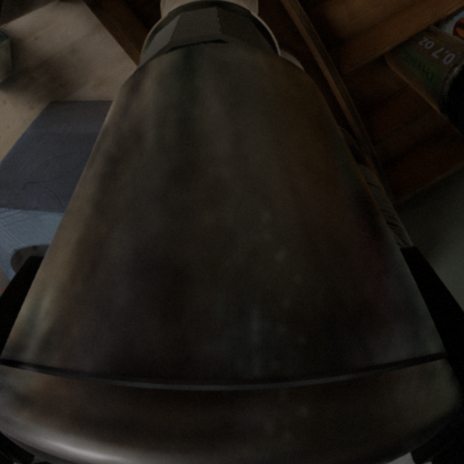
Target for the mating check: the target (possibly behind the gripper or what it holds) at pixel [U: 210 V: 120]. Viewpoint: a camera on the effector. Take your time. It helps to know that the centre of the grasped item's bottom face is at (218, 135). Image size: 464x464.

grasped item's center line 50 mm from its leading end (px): (221, 381)
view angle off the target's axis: 28°
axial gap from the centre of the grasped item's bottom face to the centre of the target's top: 8.2 mm
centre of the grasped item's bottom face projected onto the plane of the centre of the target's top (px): (218, 118)
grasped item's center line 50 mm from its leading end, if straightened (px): (224, 359)
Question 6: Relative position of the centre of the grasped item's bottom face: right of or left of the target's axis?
right
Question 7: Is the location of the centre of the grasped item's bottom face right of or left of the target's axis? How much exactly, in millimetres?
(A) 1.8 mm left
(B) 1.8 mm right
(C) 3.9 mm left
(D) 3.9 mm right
B
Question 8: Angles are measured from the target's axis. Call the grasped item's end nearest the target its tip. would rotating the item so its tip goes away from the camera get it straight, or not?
yes
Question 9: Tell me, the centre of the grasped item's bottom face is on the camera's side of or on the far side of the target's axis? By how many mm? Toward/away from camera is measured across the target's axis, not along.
camera's side, 0.5 mm
